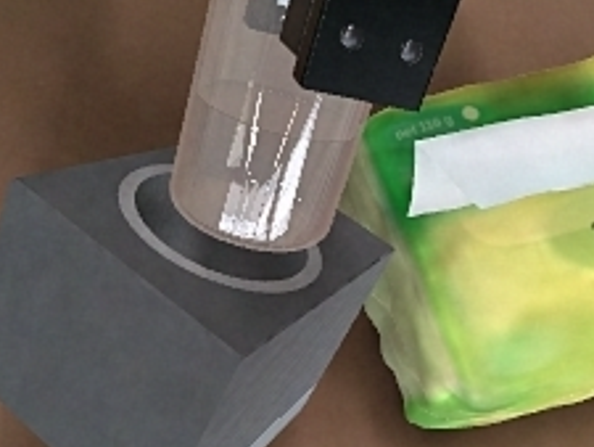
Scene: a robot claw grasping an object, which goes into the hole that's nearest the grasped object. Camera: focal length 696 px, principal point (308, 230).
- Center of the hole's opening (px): (224, 222)
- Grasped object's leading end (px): (247, 216)
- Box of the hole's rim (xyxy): [134, 172, 308, 281]
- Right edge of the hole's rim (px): (307, 260)
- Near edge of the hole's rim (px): (203, 266)
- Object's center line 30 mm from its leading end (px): (286, 77)
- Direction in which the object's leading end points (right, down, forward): [-0.28, 0.87, 0.41]
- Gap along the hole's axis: 3.6 mm
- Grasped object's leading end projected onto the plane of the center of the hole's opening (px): (241, 231)
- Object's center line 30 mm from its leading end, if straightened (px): (307, 87)
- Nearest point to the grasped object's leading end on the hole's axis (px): (230, 208)

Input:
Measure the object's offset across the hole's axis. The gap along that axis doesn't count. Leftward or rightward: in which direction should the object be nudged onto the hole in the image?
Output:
Leftward

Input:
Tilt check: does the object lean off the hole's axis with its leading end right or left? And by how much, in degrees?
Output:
Right, 8°

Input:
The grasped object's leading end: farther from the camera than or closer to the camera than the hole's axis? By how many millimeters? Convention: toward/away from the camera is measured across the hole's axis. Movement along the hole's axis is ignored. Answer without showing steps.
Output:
Closer, 0.3 mm
